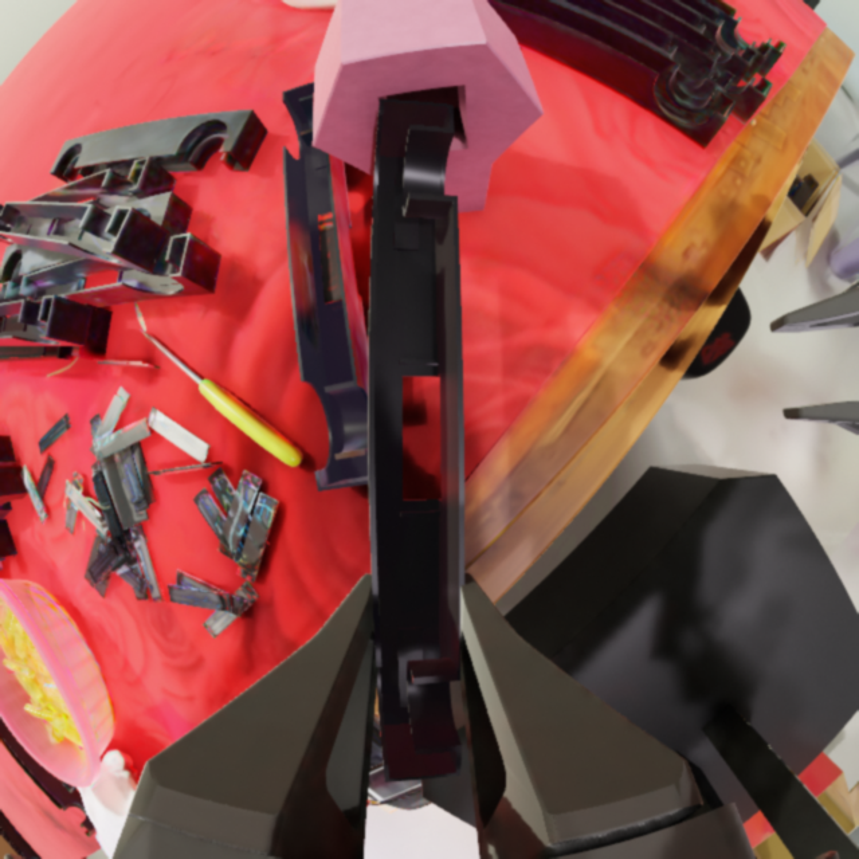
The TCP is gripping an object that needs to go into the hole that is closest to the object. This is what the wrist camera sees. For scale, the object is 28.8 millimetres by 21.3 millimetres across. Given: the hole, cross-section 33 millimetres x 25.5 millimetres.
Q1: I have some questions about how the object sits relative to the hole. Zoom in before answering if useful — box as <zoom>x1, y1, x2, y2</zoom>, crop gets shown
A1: <zoom>180, 60, 580, 460</zoom>
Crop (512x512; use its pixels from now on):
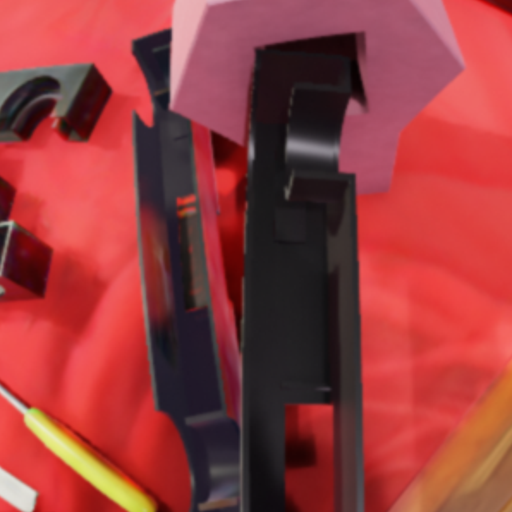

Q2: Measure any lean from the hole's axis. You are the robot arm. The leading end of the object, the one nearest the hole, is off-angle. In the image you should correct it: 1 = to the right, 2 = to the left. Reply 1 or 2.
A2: 2

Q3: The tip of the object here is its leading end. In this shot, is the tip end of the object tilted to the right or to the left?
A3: It's tilted to the right.

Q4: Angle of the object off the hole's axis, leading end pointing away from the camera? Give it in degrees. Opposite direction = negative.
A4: 1.0

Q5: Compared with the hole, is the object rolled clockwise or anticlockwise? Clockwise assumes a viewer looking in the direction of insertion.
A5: Clockwise

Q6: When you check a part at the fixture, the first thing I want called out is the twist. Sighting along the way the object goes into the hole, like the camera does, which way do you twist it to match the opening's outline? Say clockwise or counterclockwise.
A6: counterclockwise

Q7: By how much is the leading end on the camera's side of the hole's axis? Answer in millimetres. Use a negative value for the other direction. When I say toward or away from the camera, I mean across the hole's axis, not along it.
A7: 0.6

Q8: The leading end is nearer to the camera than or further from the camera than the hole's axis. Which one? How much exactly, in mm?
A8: Nearer, 0.6 mm

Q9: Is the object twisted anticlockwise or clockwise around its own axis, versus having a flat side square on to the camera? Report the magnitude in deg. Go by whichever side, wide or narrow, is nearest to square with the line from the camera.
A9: Clockwise, 6.0 degrees

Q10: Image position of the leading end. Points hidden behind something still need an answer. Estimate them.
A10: (295, 90)

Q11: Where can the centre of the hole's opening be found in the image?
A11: (316, 81)

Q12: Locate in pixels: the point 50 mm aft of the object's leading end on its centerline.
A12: (294, 264)

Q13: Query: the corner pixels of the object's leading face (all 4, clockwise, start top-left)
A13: (255, 49), (349, 56), (328, 126), (250, 122)

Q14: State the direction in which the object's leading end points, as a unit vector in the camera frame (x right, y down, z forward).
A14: [-0.01, -1.00, 0.03]

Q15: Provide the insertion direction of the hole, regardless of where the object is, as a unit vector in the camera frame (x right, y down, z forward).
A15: [-0.11, -0.99, 0.02]

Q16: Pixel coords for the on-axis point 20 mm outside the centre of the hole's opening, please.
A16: (325, 141)

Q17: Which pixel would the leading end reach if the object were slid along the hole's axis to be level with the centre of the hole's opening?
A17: (294, 83)
